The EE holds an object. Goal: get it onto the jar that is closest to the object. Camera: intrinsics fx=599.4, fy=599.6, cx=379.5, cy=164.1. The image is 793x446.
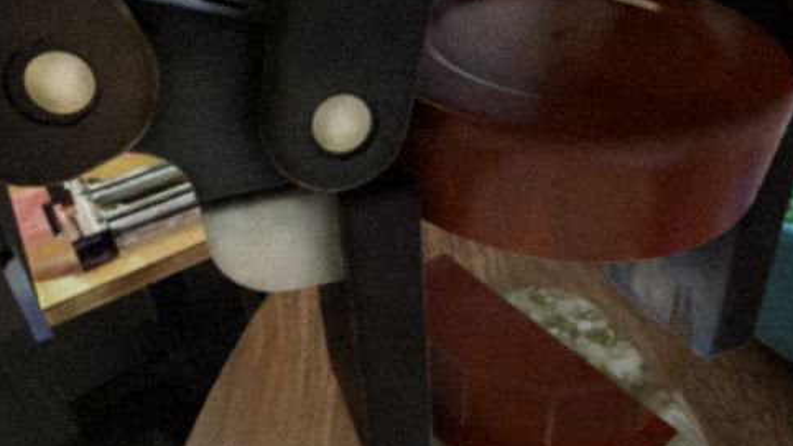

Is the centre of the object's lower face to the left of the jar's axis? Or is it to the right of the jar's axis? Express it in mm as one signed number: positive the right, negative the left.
-0.5
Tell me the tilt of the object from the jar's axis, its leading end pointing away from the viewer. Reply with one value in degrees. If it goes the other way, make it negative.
5
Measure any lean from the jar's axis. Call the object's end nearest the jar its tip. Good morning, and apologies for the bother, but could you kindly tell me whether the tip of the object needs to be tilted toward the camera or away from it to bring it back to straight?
Toward
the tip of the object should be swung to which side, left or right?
right
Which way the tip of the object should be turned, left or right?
It should be turned to the right.
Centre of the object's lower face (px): (543,128)
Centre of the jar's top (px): (535,278)
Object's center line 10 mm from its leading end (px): (558,48)
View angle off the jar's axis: 51°
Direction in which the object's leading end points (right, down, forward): [0.00, 0.82, 0.58]
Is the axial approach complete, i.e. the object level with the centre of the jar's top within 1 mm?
No
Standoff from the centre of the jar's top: 22.4 mm
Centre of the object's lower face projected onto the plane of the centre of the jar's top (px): (531,278)
